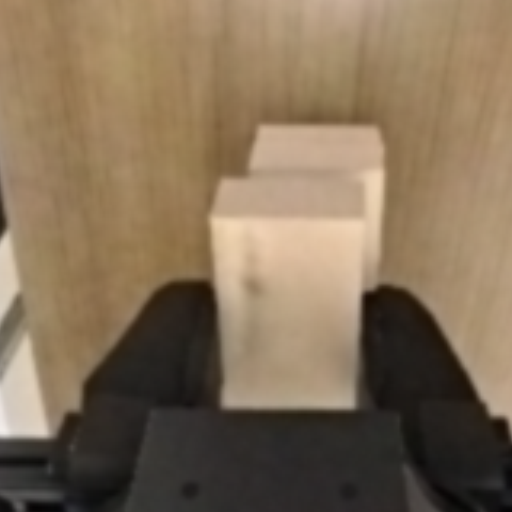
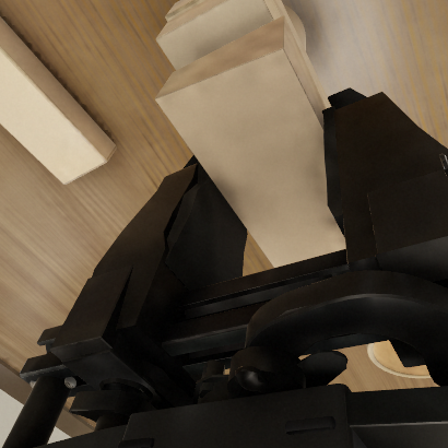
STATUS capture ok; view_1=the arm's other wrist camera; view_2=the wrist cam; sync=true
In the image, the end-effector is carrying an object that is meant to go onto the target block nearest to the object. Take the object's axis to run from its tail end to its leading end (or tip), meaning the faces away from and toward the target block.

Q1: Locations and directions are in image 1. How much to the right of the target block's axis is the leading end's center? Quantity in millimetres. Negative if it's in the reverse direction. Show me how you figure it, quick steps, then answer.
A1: Leading end at x=291, y=302, target block at x=316, y=284
Gap along the axis ≈ 15.6 mm
Pushed straight on, it lands at x=293, y=263
Its miss has a component of 22.9 px left
Scale that way ≈ 4.2 px/mm
Offset = 22.9 / 4.2 = 5.5 mm
=> -5.5

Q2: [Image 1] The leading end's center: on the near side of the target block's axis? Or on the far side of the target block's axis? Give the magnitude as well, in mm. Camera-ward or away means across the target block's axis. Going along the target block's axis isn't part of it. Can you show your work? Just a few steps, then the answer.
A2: Image 1: leading end at x=291, y=302, target block at x=316, y=284
Image 2: leading end at x=284, y=151, target block at x=259, y=110
Let g be the gap along the axis, d the offset away from image 1's camera, and s the offset to the right in image 1
s ≈ -5.5 mm
In image 1 it looks 4.0 mm out along the axis: 0.58 g + 0.81 d + 0.02 s = 4.0
In image 2 it looks 8.8 mm out along the axis: 0.47 g - 0.72 d + 0.51 s = 8.8
Solving: g = 15.5 mm, d = -6.0 mm
=> Near side, 6.0 mm

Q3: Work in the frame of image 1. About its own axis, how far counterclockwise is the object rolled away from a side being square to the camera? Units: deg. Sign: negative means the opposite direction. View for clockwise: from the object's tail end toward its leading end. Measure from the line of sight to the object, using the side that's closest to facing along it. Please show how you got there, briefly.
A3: Across its leading end, its midline runs from x=226, y=301 to x=357, y=304
Square to the camera, that would run from x=226, y=299 to x=357, y=306
So it's rolled about 2° counterclockwise
=> 2

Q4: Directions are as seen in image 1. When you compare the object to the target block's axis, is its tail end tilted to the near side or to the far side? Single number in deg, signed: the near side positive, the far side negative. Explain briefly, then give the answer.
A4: If it were straight, the object would be seen about 37° from end-on
It's seen about 37° from end-on
Its tail end leans 37 - 37 = 0°
=> 0
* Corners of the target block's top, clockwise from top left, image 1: x=246, y=168, x=386, y=168, x=373, y=379, x=258, y=379
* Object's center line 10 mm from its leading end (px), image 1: x=290, y=332
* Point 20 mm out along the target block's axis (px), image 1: x=316, y=337
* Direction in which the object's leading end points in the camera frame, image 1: [0.00, -0.56, 0.83]
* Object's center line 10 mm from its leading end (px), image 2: x=282, y=174
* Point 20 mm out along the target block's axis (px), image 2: x=252, y=149
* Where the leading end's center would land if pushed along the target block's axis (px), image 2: x=286, y=120
